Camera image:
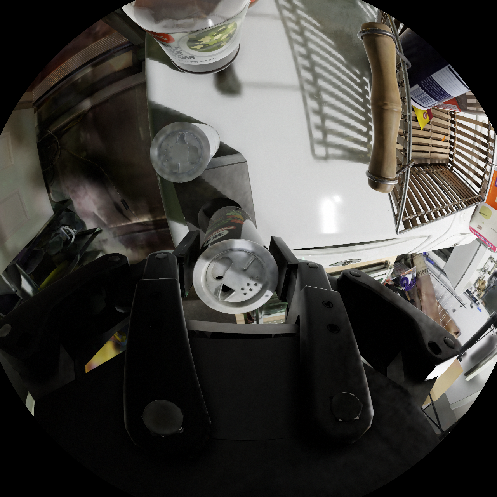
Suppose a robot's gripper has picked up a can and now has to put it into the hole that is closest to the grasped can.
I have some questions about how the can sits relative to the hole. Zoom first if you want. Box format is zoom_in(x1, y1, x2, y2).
zoom_in(130, 150, 340, 360)
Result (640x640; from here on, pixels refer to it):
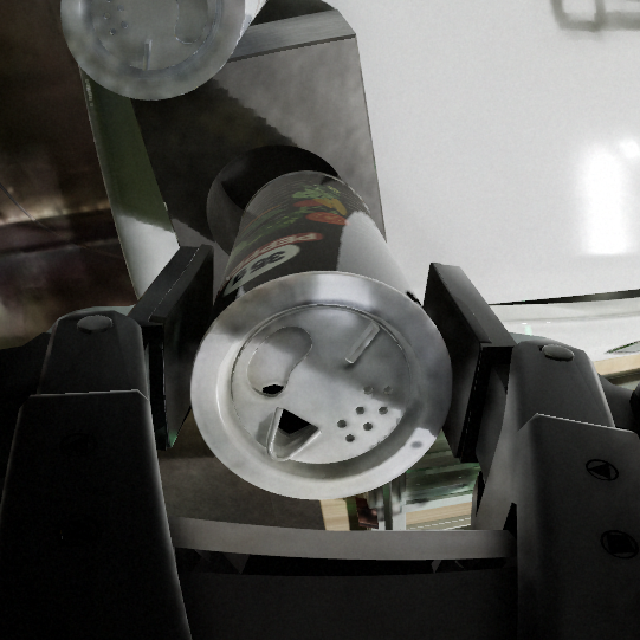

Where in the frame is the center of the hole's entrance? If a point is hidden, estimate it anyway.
[277, 212]

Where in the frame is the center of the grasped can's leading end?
[306, 237]

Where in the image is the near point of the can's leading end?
[304, 170]

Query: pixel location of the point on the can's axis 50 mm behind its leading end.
[312, 298]

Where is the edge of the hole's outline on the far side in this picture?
[281, 272]

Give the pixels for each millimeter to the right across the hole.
3.3

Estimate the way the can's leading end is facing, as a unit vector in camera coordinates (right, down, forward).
[-0.11, -0.37, 0.92]

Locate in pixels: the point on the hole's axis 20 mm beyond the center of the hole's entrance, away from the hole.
[277, 245]

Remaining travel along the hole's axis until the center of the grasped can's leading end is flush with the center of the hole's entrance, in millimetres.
6.1 mm

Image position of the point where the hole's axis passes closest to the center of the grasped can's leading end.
[277, 221]

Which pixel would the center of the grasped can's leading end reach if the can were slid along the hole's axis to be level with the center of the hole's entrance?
[305, 227]

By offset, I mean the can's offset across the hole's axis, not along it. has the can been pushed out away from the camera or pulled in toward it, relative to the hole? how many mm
pushed out away from the camera, 5.8 mm

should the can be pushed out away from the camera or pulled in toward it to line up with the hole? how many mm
pulled in toward the camera, 5.8 mm

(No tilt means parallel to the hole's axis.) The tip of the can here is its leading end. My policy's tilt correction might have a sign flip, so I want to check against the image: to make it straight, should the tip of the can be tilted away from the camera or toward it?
The tip should be tilted toward the camera.

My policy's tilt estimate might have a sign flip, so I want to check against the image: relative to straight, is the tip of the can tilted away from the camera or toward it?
The tip is tilted away from the camera.

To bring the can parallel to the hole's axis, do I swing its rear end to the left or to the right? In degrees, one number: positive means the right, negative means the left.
+1

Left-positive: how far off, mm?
-8.3 mm

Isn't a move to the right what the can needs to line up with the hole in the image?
No
